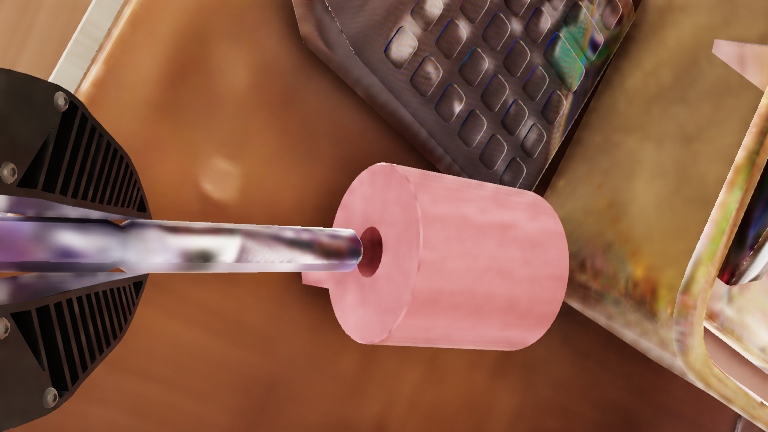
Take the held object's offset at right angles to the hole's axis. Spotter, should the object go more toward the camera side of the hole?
Yes
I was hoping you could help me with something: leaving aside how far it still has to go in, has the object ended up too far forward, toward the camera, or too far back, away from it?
back
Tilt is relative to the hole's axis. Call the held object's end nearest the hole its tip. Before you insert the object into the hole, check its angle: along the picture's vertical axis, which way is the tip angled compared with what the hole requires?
Up
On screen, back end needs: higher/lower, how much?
Higher, 5°
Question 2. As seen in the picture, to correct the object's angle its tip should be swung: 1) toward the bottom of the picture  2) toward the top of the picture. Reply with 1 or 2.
1
